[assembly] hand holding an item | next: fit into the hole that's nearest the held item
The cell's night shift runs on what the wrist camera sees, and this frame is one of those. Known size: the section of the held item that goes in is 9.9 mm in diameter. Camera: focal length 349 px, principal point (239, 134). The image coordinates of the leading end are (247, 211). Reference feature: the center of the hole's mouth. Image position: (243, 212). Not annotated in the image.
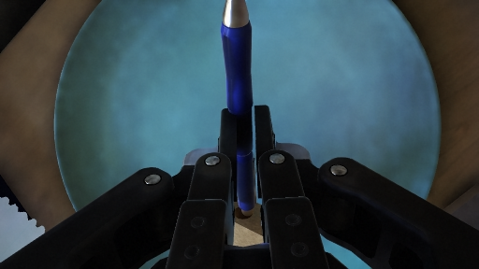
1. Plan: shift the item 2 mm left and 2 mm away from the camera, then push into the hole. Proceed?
No. Tilt the item's rear end 16° away from the camera, pivoting on its leading end. Then make that move, and guide it straight in.
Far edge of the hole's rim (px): (243, 205)
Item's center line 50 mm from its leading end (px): (244, 159)
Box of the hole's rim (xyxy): [233, 205, 253, 219]
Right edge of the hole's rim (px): (253, 211)
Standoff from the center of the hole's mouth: 2 mm
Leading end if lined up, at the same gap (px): (243, 209)
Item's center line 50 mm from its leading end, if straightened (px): (243, 142)
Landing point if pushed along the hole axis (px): (247, 214)
